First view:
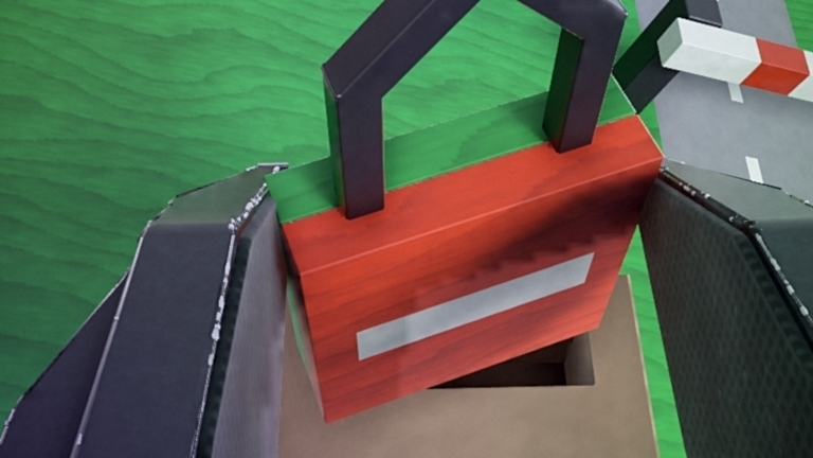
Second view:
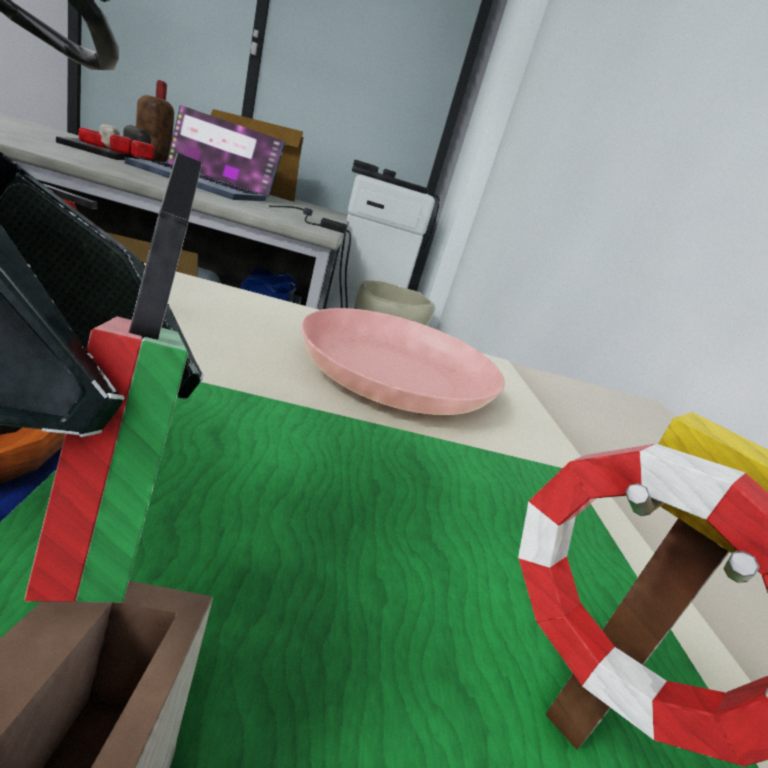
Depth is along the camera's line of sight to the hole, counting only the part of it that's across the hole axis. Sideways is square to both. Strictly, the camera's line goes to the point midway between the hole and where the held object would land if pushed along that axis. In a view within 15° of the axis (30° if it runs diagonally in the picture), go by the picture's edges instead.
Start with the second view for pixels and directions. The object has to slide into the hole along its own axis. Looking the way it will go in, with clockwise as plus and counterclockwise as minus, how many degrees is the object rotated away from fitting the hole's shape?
-19°

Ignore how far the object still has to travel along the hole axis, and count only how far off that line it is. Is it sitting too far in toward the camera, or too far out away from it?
Too far out away from it

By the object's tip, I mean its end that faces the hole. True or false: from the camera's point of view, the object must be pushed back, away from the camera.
False

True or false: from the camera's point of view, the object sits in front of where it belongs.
False

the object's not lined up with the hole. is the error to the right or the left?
to the left

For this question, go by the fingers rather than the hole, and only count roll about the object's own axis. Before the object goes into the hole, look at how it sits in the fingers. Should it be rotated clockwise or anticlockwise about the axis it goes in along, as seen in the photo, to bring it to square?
It should be rotated clockwise.

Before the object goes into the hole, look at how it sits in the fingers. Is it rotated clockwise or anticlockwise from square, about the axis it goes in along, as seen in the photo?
It's rotated anticlockwise from square.

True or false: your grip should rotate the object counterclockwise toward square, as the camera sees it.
False
